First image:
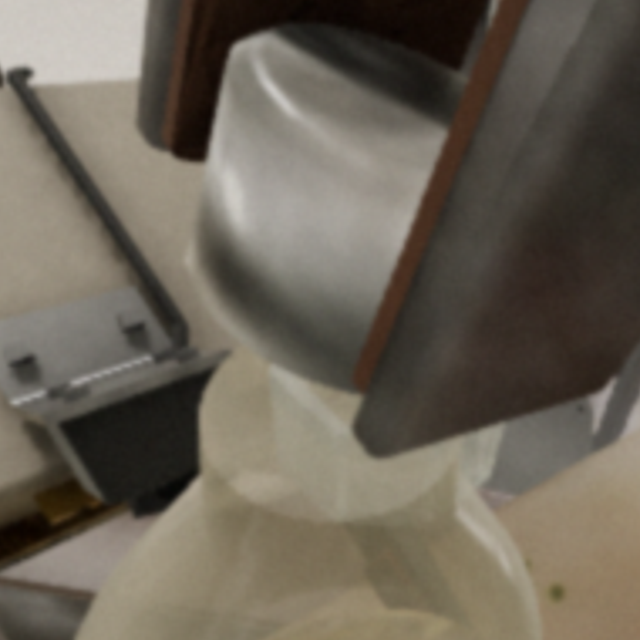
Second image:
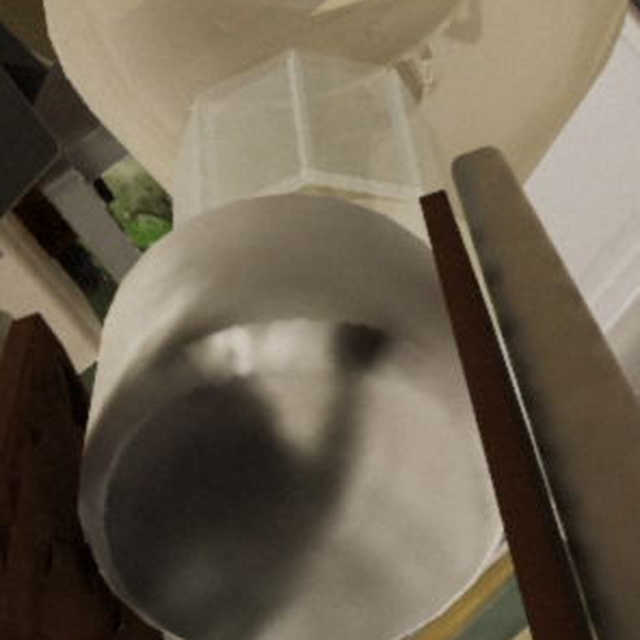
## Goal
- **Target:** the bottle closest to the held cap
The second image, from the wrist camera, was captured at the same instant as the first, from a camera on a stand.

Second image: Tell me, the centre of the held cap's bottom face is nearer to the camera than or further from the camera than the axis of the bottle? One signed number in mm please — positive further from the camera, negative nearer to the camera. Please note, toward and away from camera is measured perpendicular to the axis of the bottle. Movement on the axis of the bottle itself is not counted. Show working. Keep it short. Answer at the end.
The second image: leading end at (288, 358), bottle at (321, 283)
The first image: leading end at (370, 291), bottle at (403, 349)
Let g be the gap along the axis, d the offset away from the second image's camera, and s the offset to the right in the second image
s ≈ -3.4 mm
In the second image it looks 5.7 mm out along the axis: 0.71 g + 0.7 d + 0.01 s = 5.7
In the first image it looks -3.5 mm across the axis (right is positive): -0.95 d + 0.32 s = -3.5
Solving: g = 5.6 mm, d = 2.5 mm
Answer: 2.5
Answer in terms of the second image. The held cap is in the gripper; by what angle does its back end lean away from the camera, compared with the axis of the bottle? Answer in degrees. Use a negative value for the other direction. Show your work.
If it were straight, the held cap would be seen about 49° from end-on
It's seen about 33° from end-on
Its back end leans 49 - 33 = 16° nearer to the camera, so its leading end points further from the camera
Answer: -16
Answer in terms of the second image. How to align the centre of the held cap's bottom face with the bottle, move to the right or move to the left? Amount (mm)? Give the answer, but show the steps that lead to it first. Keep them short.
Leading end at (288, 358), bottle at (321, 283)
Gap along the axis ≈ 5.6 mm
Pushed straight on, it lands at (283, 308)
Its miss has a component of 40.5 px to the left
Scale that way ≈ 11.99 px/mm
Offset = 40.5 / 11.99 = 3.4 mm
Answer: right, 3.4 mm
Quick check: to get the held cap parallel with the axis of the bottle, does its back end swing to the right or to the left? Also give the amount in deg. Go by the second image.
right, 1 degree
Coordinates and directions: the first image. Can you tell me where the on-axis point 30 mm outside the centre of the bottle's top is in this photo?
(425, 76)
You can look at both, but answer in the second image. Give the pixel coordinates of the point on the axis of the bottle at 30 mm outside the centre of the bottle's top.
(360, 604)
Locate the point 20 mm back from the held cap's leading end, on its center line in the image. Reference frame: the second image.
(298, 522)
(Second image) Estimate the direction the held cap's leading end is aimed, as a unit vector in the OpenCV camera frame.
[-0.07, -0.45, 0.89]
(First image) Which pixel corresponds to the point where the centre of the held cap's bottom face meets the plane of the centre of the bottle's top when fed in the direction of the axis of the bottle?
(369, 330)
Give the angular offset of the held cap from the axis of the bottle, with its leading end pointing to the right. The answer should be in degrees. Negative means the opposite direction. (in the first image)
-14
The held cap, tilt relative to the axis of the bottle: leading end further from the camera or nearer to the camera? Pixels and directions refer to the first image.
nearer
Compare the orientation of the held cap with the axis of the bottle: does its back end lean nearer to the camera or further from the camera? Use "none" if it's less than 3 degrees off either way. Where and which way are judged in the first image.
further
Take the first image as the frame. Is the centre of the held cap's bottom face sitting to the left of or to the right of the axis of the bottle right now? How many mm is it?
left, 3.4 mm
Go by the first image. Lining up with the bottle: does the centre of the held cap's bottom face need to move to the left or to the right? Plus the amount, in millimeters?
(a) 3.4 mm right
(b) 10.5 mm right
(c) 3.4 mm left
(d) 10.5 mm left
a
